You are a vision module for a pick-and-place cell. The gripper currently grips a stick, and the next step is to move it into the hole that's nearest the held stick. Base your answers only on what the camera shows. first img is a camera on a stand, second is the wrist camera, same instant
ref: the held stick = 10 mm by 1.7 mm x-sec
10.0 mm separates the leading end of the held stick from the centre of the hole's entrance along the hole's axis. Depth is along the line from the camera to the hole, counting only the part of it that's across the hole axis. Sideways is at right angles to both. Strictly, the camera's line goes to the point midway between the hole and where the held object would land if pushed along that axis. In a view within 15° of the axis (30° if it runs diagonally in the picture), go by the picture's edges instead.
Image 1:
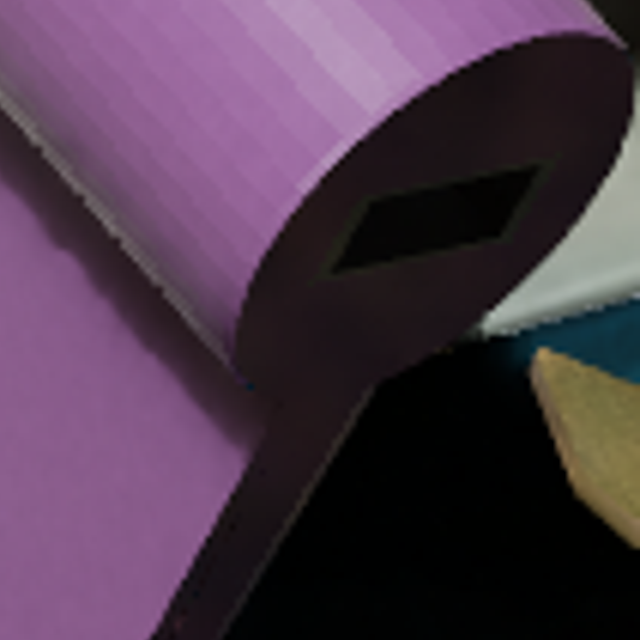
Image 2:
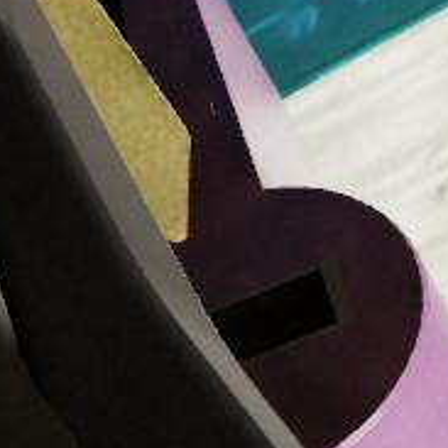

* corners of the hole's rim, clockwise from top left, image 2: [155, 336], [320, 268], [337, 322], [167, 391]
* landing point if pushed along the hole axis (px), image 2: [230, 315]
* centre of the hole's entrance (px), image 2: [244, 329]
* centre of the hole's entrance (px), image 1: [436, 219]
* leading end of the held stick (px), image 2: [177, 232]
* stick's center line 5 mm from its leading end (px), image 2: [150, 196]
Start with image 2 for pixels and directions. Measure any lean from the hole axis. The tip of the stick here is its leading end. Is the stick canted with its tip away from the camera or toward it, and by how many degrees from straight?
Tip away from the camera, 7°
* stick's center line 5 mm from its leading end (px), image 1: [596, 413]
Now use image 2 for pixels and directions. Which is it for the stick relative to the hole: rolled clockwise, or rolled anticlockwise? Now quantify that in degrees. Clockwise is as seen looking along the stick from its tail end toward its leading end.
11° anticlockwise
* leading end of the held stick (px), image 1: [537, 361]
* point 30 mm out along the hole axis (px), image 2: [76, 64]
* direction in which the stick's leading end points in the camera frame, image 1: [-0.59, -0.59, 0.54]
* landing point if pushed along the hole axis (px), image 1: [431, 241]
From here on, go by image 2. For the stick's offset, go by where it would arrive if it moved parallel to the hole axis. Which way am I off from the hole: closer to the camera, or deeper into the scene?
Deeper into the scene.
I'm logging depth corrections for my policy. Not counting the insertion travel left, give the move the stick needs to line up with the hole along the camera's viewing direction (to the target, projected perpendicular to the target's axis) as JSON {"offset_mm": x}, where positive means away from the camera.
{"offset_mm": -2}
